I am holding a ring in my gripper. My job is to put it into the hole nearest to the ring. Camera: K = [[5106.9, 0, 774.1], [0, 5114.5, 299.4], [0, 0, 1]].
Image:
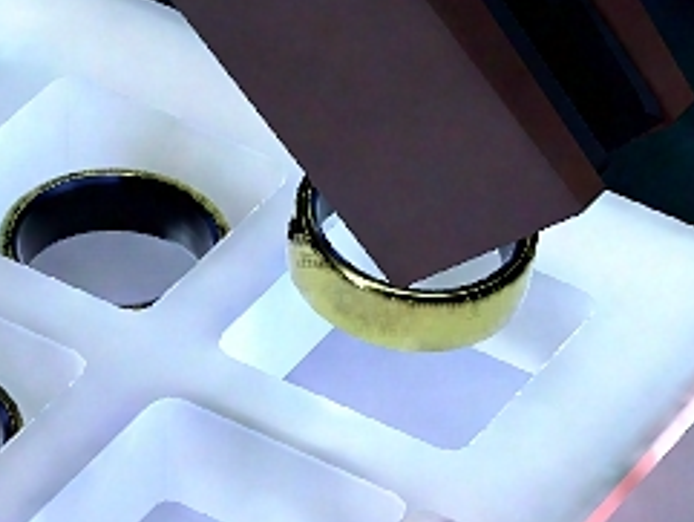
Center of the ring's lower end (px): (406, 269)
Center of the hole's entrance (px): (410, 323)
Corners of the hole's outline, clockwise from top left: (213, 346), (364, 199), (602, 300), (458, 454)
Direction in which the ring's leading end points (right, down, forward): [-0.20, 0.71, 0.68]
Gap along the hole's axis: 7.1 mm
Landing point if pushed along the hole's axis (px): (402, 326)
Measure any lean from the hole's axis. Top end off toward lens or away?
toward
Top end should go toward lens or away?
away
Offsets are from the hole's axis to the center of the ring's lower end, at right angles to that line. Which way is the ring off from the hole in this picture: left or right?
left
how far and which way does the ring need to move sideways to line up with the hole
0.7 mm right
